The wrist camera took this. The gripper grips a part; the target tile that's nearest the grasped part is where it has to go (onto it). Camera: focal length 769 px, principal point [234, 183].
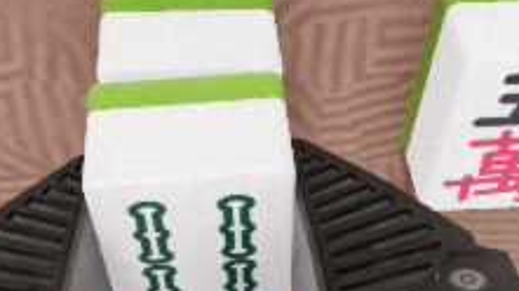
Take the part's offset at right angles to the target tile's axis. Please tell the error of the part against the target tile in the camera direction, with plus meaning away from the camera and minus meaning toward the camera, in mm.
-1.8 mm

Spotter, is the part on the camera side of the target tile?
Yes

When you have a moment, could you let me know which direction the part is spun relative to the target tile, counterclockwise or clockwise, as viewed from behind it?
Counterclockwise
